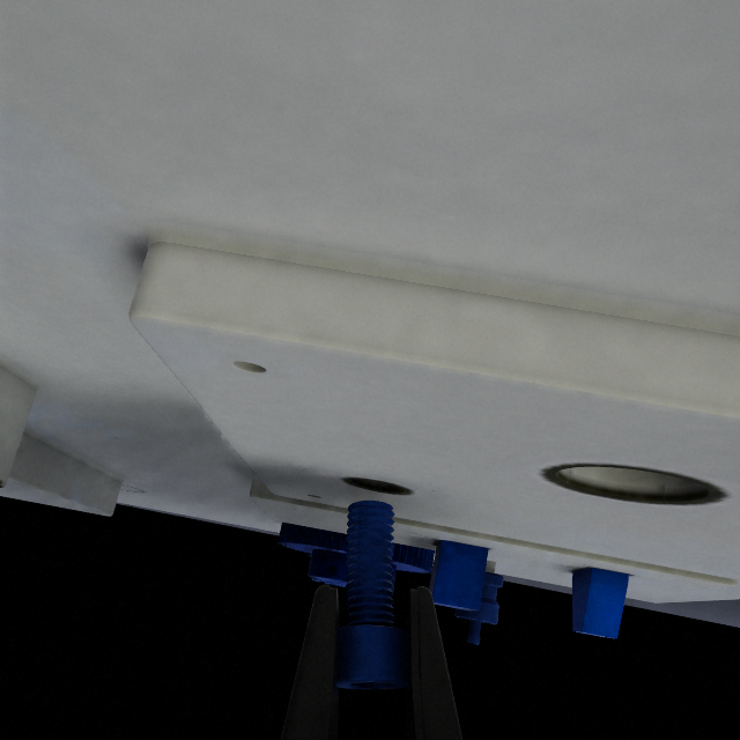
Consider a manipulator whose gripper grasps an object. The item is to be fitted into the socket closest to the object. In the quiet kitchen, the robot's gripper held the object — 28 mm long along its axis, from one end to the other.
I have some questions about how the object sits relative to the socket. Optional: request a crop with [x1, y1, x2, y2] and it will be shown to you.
[260, 400, 570, 710]
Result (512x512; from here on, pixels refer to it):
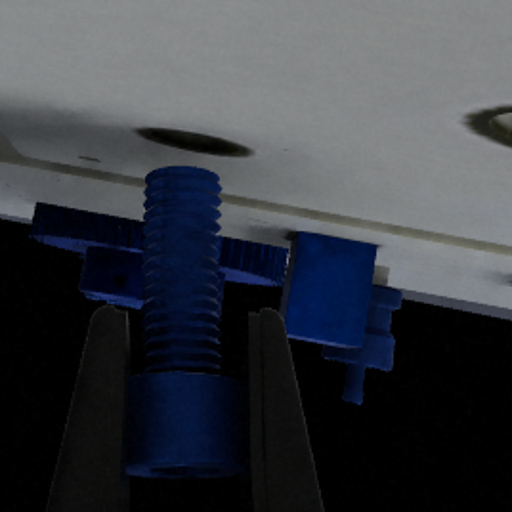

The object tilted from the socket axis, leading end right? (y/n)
no

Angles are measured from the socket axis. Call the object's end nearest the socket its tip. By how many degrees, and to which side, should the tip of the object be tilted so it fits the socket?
10° to the right

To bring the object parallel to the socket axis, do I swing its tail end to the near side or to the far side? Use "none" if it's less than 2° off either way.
far side

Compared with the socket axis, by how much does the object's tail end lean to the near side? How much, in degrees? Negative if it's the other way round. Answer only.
11

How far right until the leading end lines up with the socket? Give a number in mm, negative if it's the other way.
0.5

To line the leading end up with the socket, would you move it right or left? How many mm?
0.5 mm right

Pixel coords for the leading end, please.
[183, 177]

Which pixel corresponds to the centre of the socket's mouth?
[194, 142]

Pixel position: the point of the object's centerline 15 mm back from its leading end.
[183, 327]

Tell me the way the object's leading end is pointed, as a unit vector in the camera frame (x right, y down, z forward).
[0.00, -0.88, 0.47]

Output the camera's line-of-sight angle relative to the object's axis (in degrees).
72

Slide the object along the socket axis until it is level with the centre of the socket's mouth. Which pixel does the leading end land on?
[190, 138]
